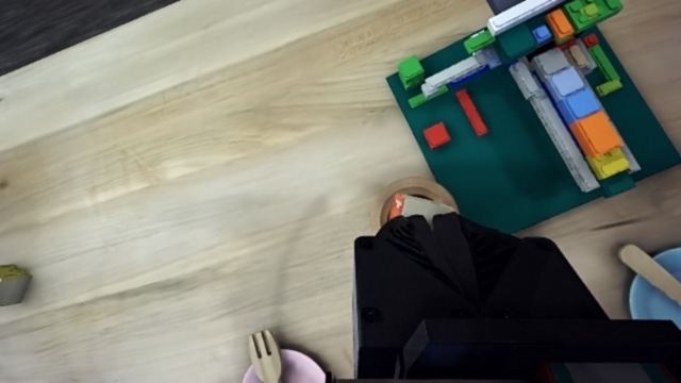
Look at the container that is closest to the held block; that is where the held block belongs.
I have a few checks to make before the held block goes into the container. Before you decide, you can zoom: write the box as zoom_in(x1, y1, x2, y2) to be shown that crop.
zoom_in(360, 140, 500, 280)
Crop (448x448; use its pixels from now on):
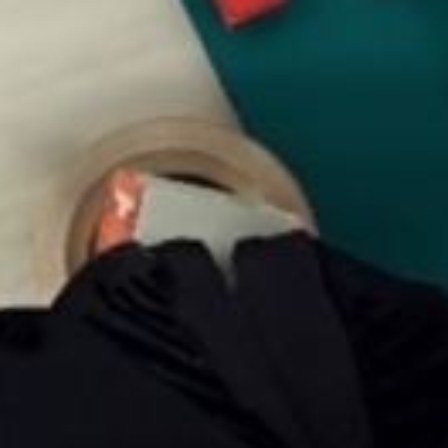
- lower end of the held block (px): (172, 255)
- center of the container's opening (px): (173, 256)
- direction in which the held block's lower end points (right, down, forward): [-0.01, -0.09, 1.00]
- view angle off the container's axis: 2 degrees

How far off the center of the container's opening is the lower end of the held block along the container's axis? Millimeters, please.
Hard to tell from nearly end-on: roughly 0 to 18 mm. A look from the side would help.
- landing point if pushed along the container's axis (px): (173, 256)
